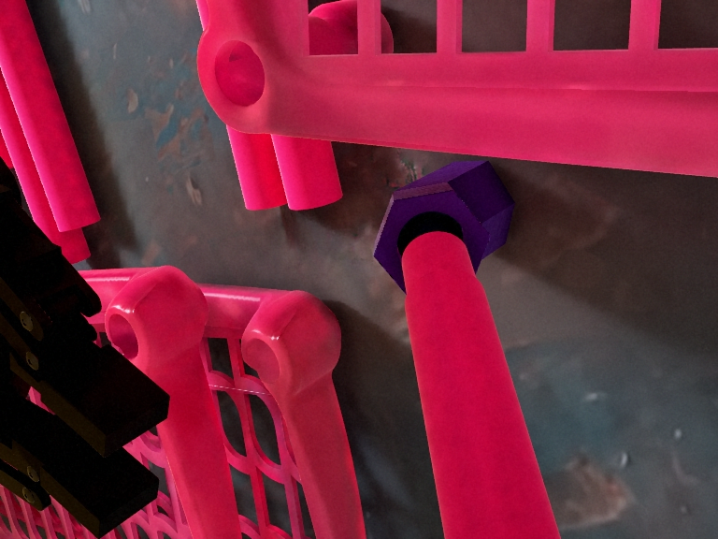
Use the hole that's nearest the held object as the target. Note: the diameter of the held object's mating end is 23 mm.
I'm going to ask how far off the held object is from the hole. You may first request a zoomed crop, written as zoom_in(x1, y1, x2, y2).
zoom_in(300, 120, 580, 400)
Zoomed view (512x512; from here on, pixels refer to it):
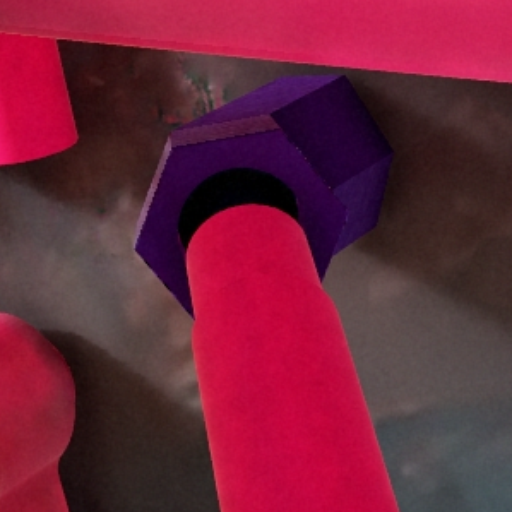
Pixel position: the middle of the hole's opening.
(241, 231)
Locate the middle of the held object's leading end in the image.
(246, 253)
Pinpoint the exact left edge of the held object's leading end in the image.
(185, 256)
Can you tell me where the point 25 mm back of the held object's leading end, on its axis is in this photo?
(266, 335)
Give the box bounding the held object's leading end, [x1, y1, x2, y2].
[185, 202, 307, 302]
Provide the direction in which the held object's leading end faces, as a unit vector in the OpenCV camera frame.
[-0.06, -0.58, 0.82]
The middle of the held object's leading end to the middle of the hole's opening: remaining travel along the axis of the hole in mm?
Hard to tell from nearly end-on: roughly 0 to 30 mm. A side view would help.
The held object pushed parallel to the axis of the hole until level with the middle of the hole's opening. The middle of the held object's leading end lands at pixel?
(244, 247)
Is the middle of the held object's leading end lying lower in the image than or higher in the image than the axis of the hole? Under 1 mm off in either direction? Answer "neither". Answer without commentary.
lower
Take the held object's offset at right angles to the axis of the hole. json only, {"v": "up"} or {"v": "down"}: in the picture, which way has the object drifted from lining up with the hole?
{"v": "down"}
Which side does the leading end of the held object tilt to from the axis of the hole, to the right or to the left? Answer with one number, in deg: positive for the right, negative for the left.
-5
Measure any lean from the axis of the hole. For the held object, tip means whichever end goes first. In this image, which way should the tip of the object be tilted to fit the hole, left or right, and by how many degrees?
Right, 5 degrees
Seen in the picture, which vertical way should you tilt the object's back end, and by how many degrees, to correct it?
Up, 25°
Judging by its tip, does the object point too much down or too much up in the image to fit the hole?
up
